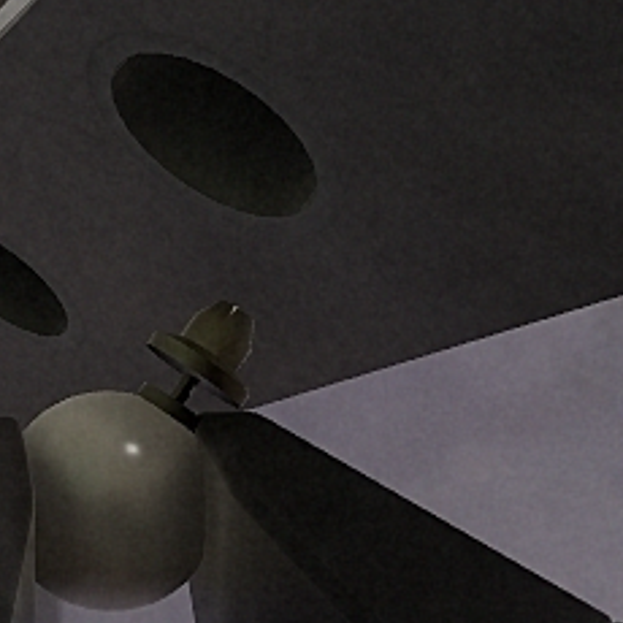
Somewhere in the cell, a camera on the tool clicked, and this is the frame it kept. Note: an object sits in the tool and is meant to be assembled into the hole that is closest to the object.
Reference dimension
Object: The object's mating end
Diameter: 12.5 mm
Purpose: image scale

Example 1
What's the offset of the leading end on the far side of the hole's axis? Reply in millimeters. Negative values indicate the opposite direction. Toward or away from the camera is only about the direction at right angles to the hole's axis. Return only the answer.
-1.8
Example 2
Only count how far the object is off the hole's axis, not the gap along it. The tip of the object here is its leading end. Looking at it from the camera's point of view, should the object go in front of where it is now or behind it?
behind
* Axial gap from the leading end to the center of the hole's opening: 9.5 mm
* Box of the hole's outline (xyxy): [111, 52, 317, 217]
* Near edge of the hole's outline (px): (243, 86)
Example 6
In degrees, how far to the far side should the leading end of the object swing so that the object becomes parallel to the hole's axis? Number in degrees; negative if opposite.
17
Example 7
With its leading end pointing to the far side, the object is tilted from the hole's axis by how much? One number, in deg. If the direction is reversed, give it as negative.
-17
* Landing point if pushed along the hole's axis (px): (318, 193)
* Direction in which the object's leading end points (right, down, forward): [0.57, -0.81, 0.08]
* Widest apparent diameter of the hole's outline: 238 px
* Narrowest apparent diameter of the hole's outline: 113 px
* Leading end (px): (239, 308)
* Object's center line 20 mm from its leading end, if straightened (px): (56, 575)
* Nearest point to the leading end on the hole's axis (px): (131, 247)
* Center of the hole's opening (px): (211, 137)
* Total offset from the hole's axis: 7.7 mm
